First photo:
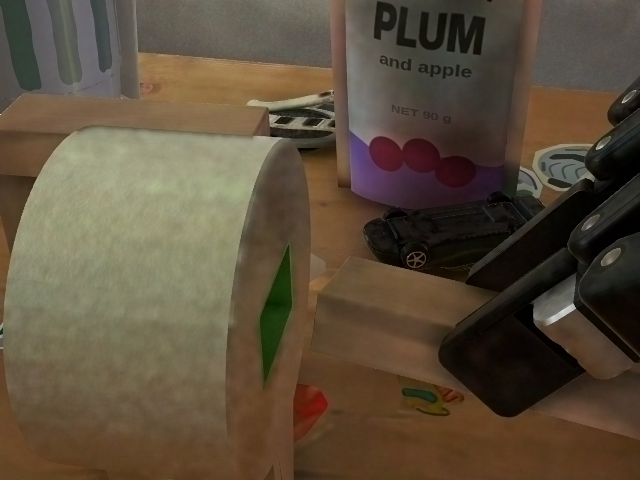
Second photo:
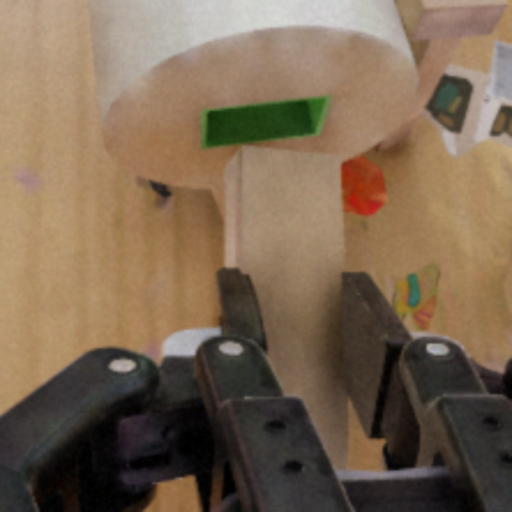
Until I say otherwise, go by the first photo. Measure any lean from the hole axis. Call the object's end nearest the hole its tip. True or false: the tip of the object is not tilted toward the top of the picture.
False
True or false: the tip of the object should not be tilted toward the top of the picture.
True
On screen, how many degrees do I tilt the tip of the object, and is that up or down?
9°, down
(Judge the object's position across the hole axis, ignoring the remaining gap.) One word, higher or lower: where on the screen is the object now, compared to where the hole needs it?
higher
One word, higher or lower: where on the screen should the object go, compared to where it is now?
lower
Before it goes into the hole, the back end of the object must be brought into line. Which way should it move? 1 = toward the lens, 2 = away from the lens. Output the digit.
2
